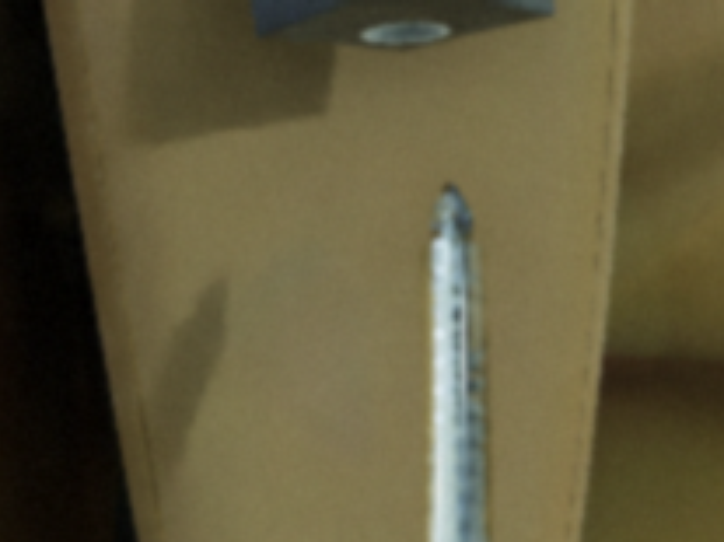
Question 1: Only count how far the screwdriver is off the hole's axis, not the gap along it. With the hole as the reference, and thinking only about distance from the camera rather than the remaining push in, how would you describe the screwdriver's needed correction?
Further from the camera
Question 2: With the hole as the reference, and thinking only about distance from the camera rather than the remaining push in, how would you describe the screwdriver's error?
Closer to the camera than the target
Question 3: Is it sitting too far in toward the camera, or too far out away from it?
Too far in toward the camera
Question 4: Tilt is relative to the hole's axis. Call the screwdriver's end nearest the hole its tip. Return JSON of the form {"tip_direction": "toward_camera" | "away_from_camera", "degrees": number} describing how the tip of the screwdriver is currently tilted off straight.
{"tip_direction": "away_from_camera", "degrees": 20.4}
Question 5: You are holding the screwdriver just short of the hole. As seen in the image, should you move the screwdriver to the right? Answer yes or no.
No
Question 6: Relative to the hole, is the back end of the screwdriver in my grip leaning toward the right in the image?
No
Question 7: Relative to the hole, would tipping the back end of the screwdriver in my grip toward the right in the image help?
Yes
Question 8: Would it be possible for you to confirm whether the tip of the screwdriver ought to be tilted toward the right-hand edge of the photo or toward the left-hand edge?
It ought to be tilted toward the left-hand edge.
